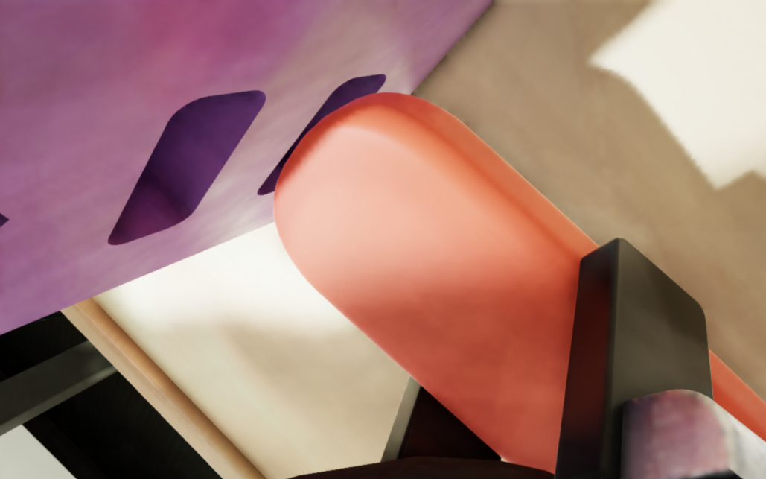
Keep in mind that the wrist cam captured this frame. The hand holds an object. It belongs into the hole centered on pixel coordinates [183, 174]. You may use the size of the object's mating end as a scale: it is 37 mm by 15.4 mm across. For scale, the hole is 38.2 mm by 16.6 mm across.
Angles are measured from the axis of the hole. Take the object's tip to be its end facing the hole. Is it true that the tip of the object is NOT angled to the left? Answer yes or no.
no
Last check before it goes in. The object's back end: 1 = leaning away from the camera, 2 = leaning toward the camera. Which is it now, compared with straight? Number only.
1
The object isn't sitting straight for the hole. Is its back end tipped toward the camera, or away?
Away
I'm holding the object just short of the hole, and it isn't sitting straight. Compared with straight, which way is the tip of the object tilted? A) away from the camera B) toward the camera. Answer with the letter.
B
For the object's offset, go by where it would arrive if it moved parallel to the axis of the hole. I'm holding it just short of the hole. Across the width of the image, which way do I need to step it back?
To the left.
